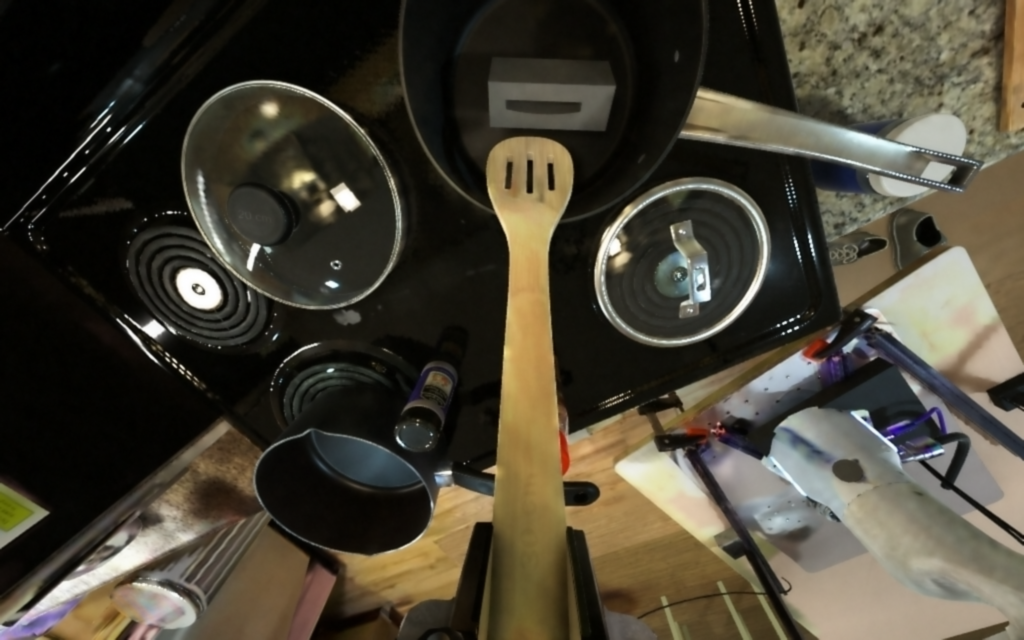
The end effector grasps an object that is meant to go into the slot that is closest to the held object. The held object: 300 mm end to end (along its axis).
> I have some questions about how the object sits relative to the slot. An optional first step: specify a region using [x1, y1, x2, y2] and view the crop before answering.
[350, 50, 650, 350]
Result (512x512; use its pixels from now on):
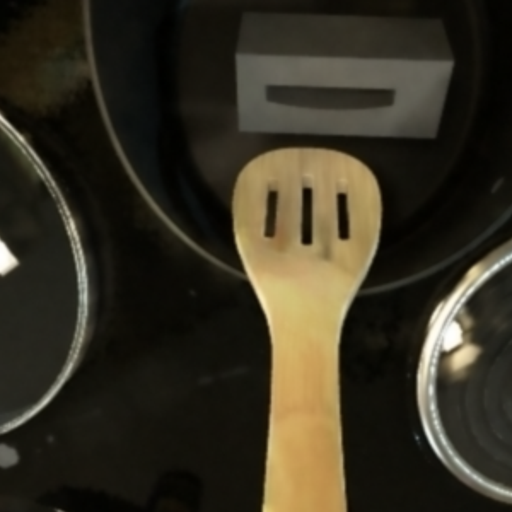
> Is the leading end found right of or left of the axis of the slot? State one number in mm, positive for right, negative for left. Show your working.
Leading end at [308, 153], slot at [329, 98]
Gap along the axis ≈ 12.8 mm
Pushed straight in, it lands at [308, 138]
Its miss has a component of 21.8 px left
Scale that way ≈ 2.3 px/mm
Offset = 21.8 / 2.3 = 9.5 mm
Answer: -9.5
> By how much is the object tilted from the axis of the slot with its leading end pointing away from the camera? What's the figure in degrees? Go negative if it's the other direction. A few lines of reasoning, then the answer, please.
If it were straight, the object would be seen about 28° from end-on
It's seen about 27° from end-on
Its tail end leans 28 - 27 = 1° towards the camera, so its leading end points away from the camera
Answer: 1
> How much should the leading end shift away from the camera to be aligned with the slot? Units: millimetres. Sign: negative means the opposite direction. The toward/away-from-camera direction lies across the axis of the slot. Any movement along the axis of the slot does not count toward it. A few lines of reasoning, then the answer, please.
Leading end at [308, 153], slot at [329, 98]
Gap along the axis ≈ 12.8 mm
Pushed straight in, it lands at [308, 138]
Its miss has a component of 38.4 px away from the camera
Scale that way ≈ 2.42 px/mm
Offset = 38.4 / 2.42 = 15.9 mm
Answer: -15.9
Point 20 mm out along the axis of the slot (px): [330, 121]
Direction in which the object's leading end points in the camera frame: [0.04, -0.83, 0.56]
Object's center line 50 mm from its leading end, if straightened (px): [307, 221]
